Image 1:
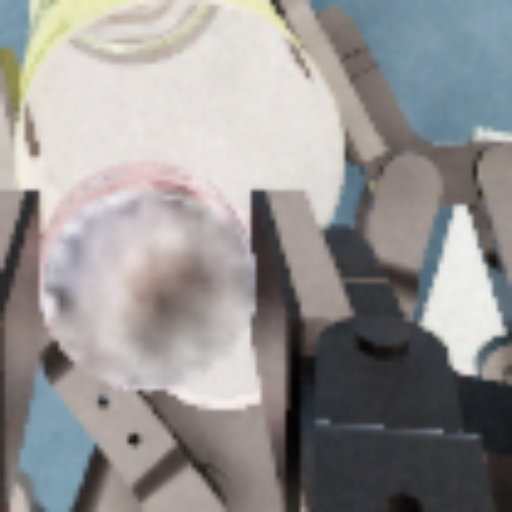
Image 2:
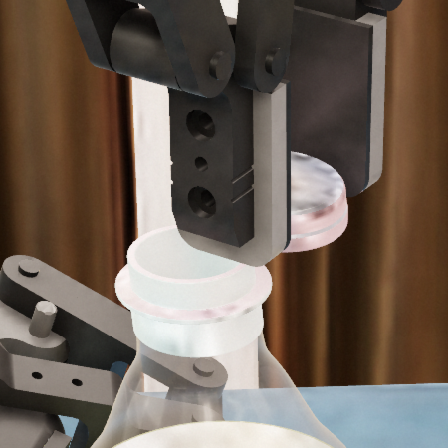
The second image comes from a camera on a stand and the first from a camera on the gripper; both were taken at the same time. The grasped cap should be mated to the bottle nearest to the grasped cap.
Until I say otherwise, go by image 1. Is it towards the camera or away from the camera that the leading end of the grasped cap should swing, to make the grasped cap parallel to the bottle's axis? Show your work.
Leading end at (145, 263)
10 mm back along its center line: (144, 294)
If it were straight, that would be at (146, 300)
The difference has a component of 5.9 px towards the camera
At about 7.47 px/mm, that's 5.9 / 7.47 = 0.8 mm
Its rear end leans asin(0.8 / 10) = 5° that way, so its leading end points away from the camera
Answer: towards
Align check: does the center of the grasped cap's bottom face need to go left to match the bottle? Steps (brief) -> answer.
Leading end at (145, 263), bottle at (224, 329)
Gap along the axis ≈ 6.4 mm
Pushed straight on, it lands at (144, 242)
Its miss has a component of 71.1 px left
Scale that way ≈ 7.21 px/mm
Offset = 71.1 / 7.21 = 9.9 mm
Answer: no
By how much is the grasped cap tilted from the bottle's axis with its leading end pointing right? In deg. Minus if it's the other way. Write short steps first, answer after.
Leading end at (145, 263)
10 mm back along its center line: (144, 294)
If it were straight, that would be at (146, 300)
The difference has a component of 0.9 px left
At about 8.06 px/mm, that's 0.9 / 8.06 = 0.1 mm
Its rear end leans asin(0.1 / 10) = 1° that way, so its leading end points right
Answer: 1
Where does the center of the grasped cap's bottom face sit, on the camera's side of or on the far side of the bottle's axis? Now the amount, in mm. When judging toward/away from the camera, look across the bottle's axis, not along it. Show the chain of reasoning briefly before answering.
Image 1: leading end at (145, 263), bottle at (224, 329)
Image 2: leading end at (275, 216), bottle at (190, 251)
Let g be the gap along the axis, d the offset away from image 1's camera, and s the offset to the right in image 1
s ≈ -9.9 mm
In image 1 it looks -9.6 mm out along the axis: 0.49 g + 0.87 d + 0.05 s = -9.6
In image 2 it looks 6.3 mm out along the axis: 0.88 g + 0.24 d - 0.42 s = 6.3
Solving: g = 6.2 mm, d = -14.0 mm
Answer: 14.0 mm to the camera's side
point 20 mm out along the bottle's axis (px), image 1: (237, 411)
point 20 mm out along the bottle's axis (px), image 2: (187, 161)
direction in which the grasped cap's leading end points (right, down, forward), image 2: [-0.06, 0.87, 0.49]
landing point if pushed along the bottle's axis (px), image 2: (276, 245)
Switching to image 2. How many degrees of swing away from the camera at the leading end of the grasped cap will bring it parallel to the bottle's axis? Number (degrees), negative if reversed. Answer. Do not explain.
-2
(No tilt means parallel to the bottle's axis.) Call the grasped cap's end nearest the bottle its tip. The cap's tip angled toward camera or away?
away
